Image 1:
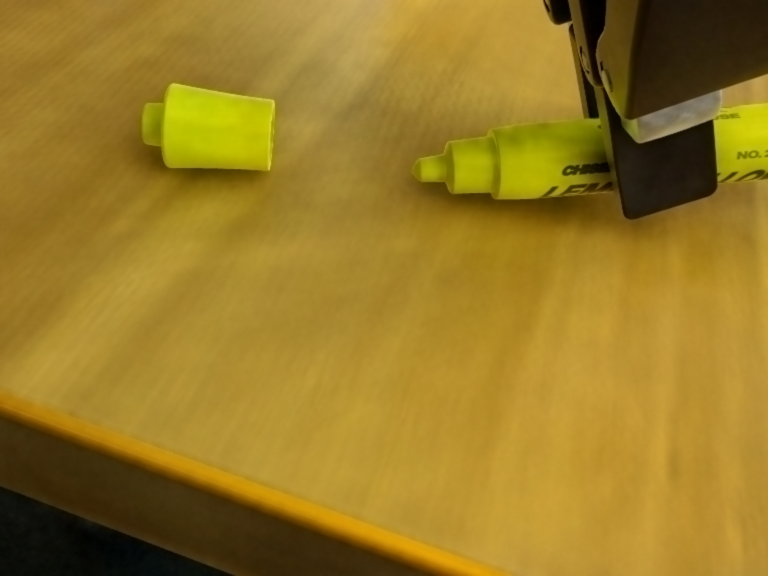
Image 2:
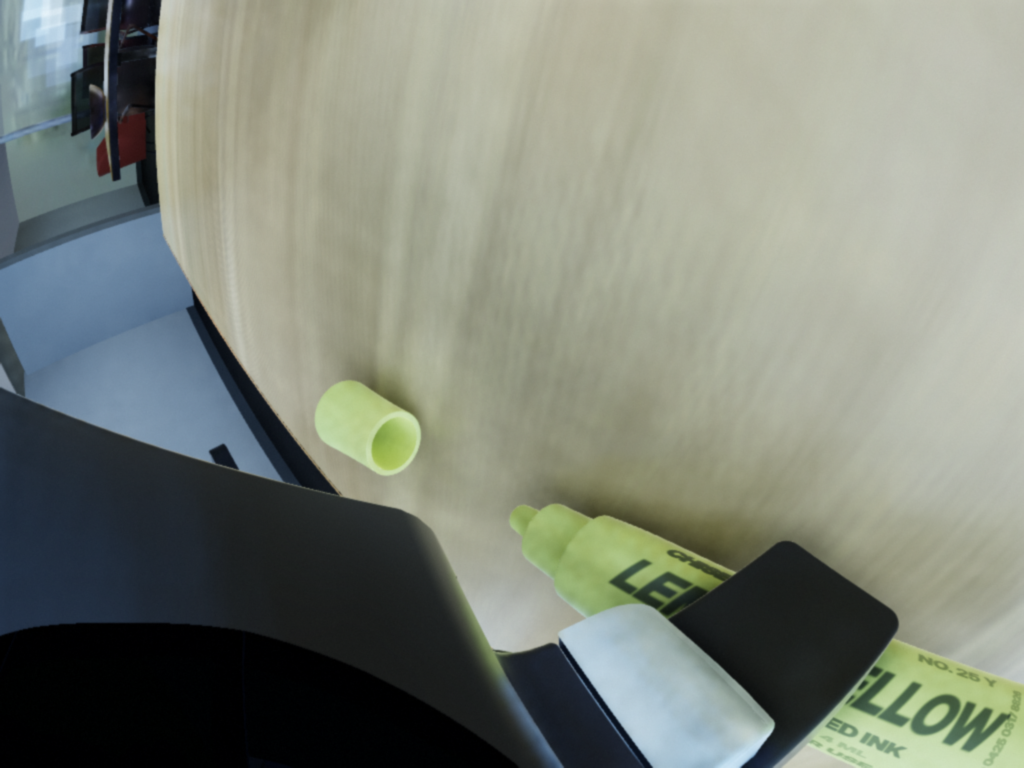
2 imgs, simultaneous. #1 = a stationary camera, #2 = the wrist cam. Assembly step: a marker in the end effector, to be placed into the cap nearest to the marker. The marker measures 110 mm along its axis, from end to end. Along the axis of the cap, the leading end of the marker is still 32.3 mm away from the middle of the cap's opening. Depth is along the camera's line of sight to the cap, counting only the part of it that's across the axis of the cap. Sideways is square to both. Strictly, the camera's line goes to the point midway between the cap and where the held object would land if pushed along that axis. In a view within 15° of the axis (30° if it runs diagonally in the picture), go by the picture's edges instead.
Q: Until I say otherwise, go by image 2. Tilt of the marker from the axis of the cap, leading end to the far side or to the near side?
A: far side
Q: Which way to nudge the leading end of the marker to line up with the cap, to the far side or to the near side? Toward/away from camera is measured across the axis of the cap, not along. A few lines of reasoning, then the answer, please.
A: Image 2: leading end at [512, 512], cap at [394, 444]
Image 1: leading end at [410, 170], cap at [271, 135]
Let g be the gap along the axis, d the offset away from image 2's camera, and s the offset downward in image 2
s ≈ 0.6 mm
In image 2 it looks 26.2 mm out along the axis: 0.69 g + 0.72 d = 26.2
In image 1 it looks 32.2 mm out along the axis: 1.0 g - 0.02 d - 0.05 s = 32.2
Solving: g = 32.3 mm, d = 5.4 mm
So: near side
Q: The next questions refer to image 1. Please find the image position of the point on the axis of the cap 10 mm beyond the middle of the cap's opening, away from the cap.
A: [315, 139]
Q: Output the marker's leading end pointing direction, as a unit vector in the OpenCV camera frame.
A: [-0.99, 0.09, -0.06]
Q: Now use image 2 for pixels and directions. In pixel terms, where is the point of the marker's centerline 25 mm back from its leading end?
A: [613, 573]
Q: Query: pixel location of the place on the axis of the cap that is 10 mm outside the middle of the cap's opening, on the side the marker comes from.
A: [422, 460]
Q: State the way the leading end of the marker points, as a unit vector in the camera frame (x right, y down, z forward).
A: [-0.66, -0.23, 0.71]
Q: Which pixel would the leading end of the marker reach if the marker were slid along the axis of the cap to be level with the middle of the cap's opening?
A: [407, 454]
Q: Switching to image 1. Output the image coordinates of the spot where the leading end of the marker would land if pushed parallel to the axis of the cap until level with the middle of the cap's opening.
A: [269, 157]
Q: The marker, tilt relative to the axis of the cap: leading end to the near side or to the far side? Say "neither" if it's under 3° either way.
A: neither
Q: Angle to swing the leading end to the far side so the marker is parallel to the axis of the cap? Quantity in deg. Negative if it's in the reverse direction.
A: -1
